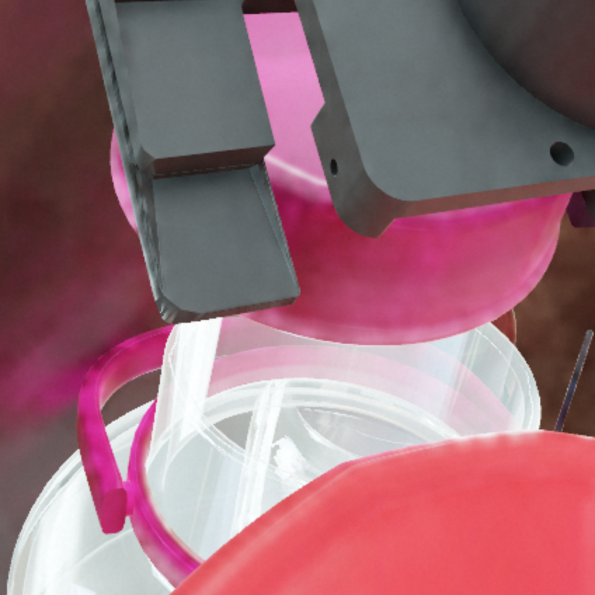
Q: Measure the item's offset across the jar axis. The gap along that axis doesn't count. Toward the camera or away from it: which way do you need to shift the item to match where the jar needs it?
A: Toward
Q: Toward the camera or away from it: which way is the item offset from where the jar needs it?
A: Away
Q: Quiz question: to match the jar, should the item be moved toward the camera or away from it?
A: Toward it
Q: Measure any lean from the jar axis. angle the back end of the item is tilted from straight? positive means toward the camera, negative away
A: +14°
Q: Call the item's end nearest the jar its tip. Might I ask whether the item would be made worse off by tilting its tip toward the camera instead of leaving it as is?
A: No
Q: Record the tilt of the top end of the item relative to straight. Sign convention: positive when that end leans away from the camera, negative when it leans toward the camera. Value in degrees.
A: -14°
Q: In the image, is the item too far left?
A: Yes
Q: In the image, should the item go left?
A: No
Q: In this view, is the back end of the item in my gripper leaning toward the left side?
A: No
